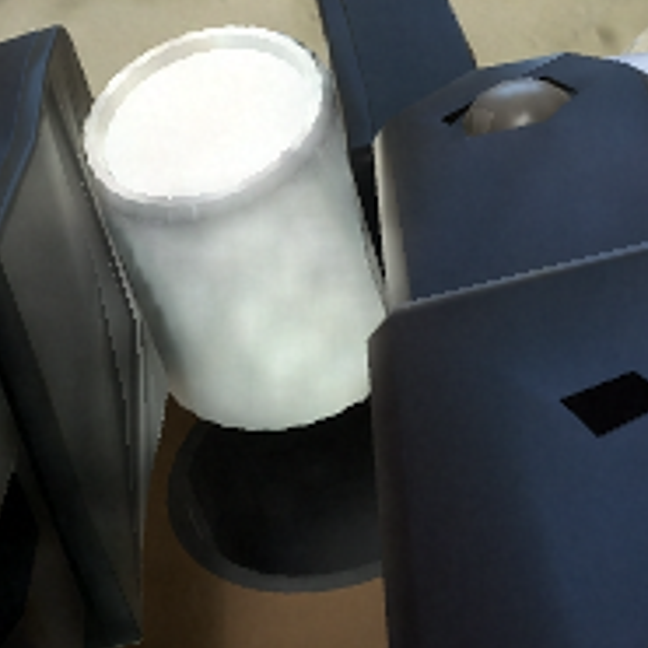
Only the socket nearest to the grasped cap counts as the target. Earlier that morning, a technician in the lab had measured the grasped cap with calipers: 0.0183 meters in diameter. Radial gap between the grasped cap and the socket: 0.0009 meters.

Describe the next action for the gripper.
Tilt the grasped cap's rear end 12° to the far side, pivoting on its leading end. Shift the grasped cap 4.7 mm to the near side. Then push it straight in.

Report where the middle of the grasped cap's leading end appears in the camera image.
(289, 317)

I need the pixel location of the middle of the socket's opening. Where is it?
(335, 454)

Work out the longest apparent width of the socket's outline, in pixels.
313 px

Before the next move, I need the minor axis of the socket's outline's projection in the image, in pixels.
212 px

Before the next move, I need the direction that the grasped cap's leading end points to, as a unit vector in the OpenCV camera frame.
[0.24, 0.72, 0.65]

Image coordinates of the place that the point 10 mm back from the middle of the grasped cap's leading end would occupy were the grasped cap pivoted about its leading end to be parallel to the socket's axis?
(244, 196)

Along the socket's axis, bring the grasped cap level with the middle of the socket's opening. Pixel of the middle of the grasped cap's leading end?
(322, 407)
